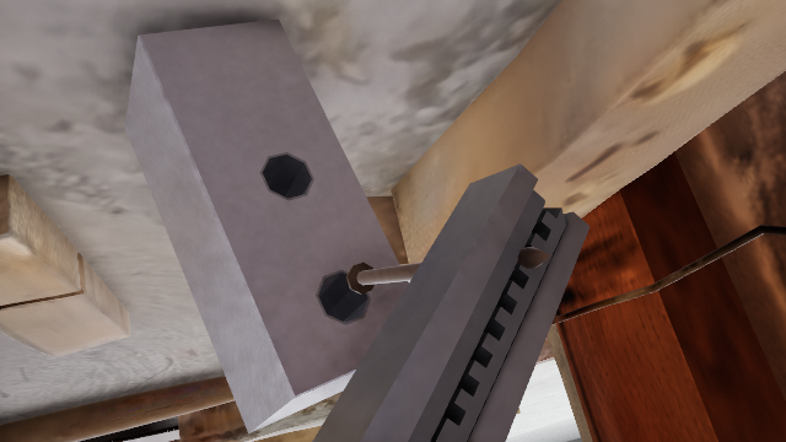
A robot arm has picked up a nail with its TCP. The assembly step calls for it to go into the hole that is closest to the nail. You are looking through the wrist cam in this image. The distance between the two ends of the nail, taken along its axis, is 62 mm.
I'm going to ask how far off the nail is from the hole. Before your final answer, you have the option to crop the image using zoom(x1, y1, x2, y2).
zoom(290, 150, 510, 370)
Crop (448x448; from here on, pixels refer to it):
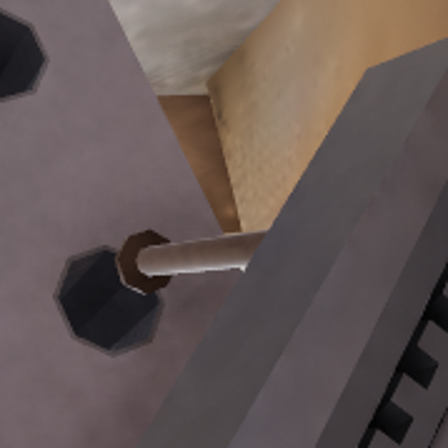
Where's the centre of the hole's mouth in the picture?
(109, 299)
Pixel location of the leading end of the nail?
(144, 261)
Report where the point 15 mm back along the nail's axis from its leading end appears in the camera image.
(208, 254)
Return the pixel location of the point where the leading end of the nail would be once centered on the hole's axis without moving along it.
(149, 260)
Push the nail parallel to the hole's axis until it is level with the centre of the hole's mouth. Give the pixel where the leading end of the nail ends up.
(104, 301)
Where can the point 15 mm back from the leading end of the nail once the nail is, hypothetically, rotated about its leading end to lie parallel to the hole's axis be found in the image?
(201, 204)
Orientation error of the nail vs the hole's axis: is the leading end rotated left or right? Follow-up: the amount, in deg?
3.8° left
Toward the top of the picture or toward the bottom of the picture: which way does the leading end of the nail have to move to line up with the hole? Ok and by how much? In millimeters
0 mm
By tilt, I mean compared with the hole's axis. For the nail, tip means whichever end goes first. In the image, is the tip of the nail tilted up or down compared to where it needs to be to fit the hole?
up
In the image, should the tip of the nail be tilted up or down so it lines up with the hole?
down
